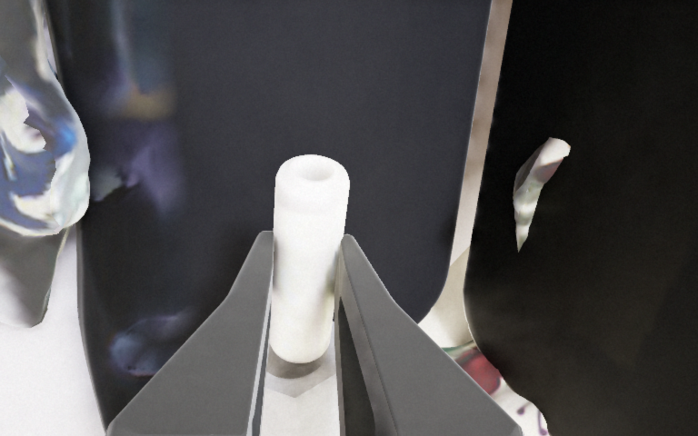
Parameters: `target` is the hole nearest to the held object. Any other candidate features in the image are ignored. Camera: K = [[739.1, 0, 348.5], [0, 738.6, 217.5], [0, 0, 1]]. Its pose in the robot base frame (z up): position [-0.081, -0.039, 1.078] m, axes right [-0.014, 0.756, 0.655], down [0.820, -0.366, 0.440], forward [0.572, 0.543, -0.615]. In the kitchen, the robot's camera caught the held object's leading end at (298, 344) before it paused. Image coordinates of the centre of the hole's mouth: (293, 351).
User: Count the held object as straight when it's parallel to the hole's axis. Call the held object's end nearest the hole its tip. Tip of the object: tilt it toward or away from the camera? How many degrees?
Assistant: Toward, 2°
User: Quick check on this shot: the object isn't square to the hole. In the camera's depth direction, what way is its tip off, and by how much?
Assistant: Away from the camera, 2°
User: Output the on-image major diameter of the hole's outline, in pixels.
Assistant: 70 px
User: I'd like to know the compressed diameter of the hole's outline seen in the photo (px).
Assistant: 53 px
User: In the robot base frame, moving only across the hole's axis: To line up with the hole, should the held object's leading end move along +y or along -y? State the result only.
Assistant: -y
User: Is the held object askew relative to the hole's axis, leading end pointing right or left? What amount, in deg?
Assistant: left, 10°
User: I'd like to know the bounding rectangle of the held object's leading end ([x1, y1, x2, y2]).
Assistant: [271, 324, 325, 365]
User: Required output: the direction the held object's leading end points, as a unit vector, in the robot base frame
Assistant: [0.99, -0.01, -0.12]
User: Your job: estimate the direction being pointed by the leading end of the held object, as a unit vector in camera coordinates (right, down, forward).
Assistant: [-0.10, 0.76, 0.64]
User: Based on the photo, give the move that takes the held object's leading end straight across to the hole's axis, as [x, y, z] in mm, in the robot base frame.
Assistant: [0.2, -1.3, -1.1]
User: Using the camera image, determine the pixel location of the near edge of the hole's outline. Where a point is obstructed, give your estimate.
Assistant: (298, 378)
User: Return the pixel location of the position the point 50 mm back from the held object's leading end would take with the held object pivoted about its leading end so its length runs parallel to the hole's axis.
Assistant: (271, 197)
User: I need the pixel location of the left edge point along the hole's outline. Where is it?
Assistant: (259, 358)
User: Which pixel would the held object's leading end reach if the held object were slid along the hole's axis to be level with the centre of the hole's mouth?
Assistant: (300, 350)
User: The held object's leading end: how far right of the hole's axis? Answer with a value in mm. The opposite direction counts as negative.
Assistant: 1.7
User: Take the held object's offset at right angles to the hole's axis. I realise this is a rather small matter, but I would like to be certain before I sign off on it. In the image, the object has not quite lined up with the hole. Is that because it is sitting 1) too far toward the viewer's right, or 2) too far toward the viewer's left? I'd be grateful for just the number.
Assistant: 1
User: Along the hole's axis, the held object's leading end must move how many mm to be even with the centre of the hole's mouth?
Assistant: 2.5 mm
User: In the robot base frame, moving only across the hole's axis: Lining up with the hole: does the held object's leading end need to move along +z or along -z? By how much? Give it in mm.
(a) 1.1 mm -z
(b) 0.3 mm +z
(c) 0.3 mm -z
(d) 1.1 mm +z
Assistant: a
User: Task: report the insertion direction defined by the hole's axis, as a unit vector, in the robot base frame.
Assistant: [0.99, 0.12, 0.00]
